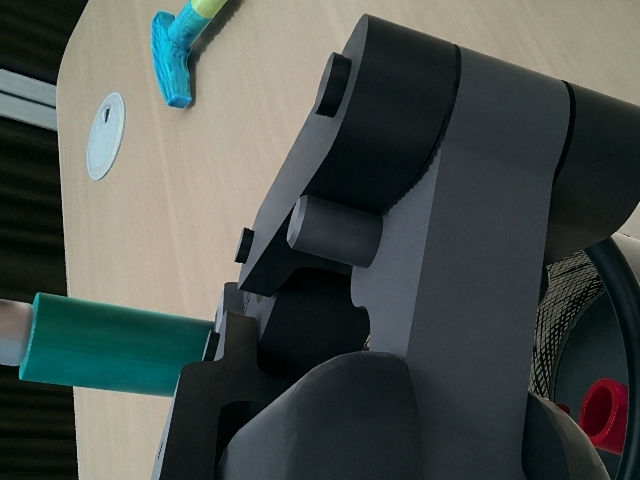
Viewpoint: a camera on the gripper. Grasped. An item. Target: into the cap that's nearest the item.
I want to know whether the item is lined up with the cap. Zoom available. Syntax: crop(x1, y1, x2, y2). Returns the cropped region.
crop(510, 360, 630, 480)
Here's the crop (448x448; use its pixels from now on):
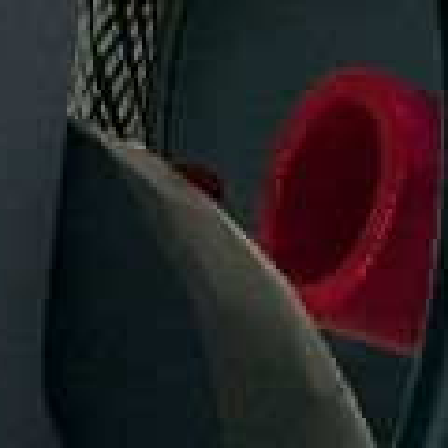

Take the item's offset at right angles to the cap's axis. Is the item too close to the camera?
No.

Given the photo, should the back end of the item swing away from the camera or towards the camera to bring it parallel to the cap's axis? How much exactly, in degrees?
Away, 18°

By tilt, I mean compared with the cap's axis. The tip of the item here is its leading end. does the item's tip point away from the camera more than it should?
yes

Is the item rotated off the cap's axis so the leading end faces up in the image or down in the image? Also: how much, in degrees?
Up, 9°

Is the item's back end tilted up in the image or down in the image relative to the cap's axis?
Down
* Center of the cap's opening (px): (323, 190)
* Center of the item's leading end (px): (215, 195)
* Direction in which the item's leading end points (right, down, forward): [0.89, 0.20, 0.40]
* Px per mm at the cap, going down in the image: 15.6
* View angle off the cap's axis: 62°
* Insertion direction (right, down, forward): [0.94, 0.34, 0.08]
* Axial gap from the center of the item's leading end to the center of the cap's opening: 3.5 mm
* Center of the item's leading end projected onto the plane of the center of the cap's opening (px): (262, 211)
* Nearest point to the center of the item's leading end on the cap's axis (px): (274, 172)
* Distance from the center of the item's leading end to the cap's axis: 7.4 mm
